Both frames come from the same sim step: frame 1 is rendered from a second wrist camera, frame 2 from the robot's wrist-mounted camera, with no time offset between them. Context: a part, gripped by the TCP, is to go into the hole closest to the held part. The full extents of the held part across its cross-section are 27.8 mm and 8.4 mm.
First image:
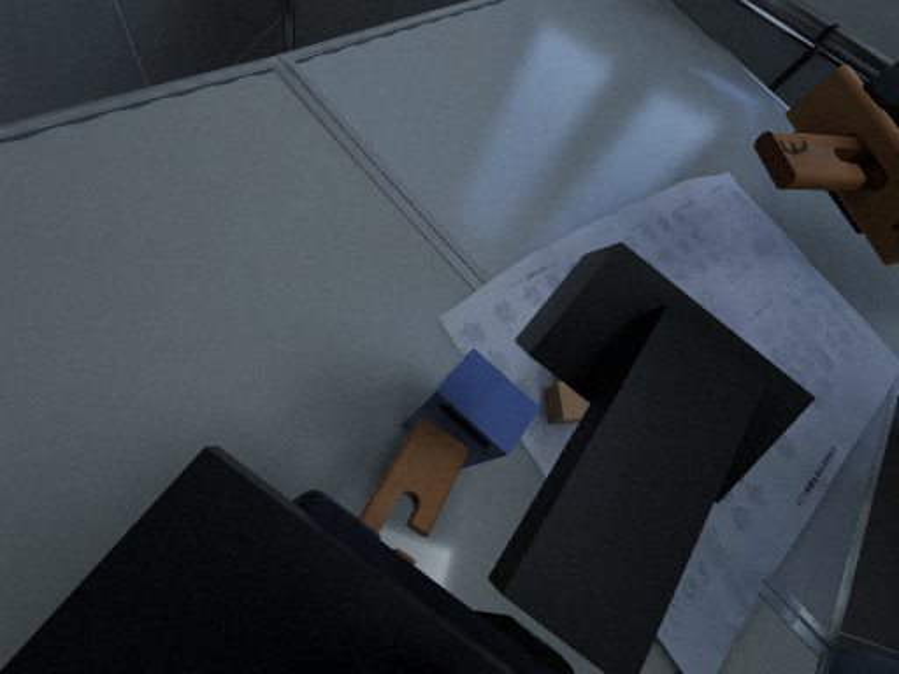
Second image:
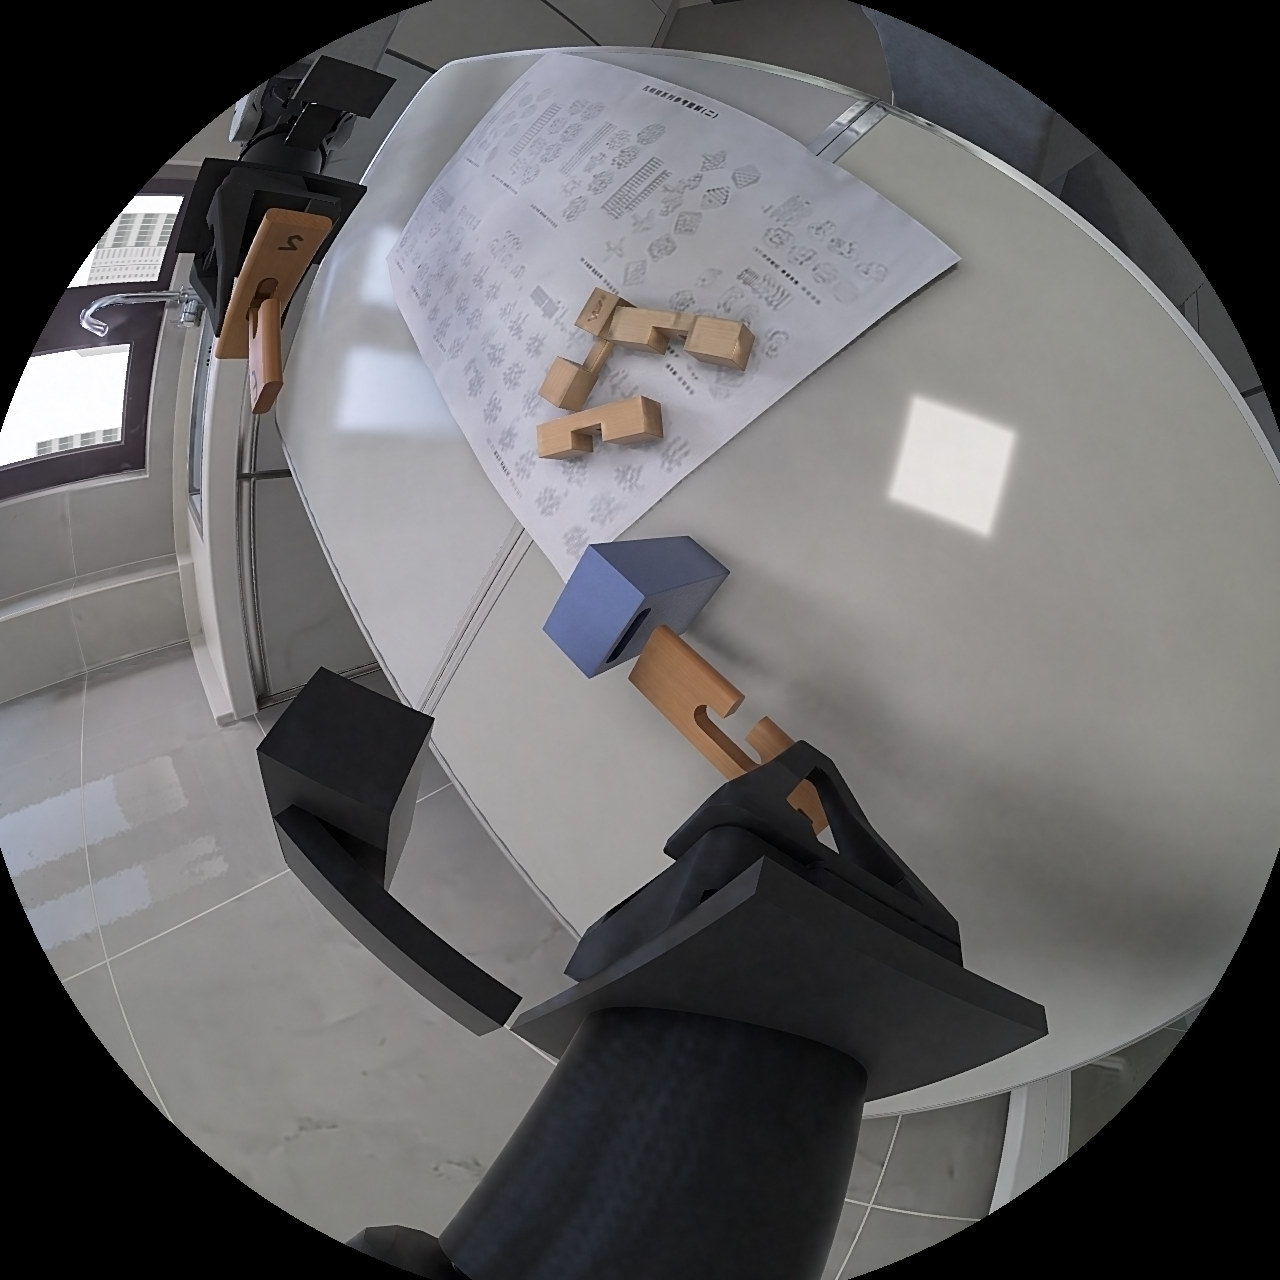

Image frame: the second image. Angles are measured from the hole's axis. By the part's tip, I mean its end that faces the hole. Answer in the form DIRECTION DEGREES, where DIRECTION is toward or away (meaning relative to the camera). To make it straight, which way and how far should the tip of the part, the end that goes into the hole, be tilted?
toward 13
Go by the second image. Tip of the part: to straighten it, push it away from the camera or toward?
Toward
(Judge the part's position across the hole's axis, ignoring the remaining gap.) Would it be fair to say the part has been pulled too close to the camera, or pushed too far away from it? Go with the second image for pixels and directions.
pushed
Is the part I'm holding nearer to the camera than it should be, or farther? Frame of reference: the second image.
It's farther than it should be.
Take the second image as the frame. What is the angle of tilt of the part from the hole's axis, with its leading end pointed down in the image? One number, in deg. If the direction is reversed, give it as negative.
1
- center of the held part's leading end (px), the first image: (443, 436)
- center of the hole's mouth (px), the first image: (464, 426)
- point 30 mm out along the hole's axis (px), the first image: (424, 479)
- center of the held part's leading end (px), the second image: (647, 653)
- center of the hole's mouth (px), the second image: (628, 636)
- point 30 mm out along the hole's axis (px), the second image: (685, 692)
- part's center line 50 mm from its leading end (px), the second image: (740, 742)
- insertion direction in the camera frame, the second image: [-0.69, -0.68, 0.25]
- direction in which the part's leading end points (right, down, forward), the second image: [-0.64, -0.61, 0.46]
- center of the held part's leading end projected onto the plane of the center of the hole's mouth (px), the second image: (633, 639)
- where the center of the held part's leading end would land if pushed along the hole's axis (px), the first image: (453, 423)
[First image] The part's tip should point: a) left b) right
b
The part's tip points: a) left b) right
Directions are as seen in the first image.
a
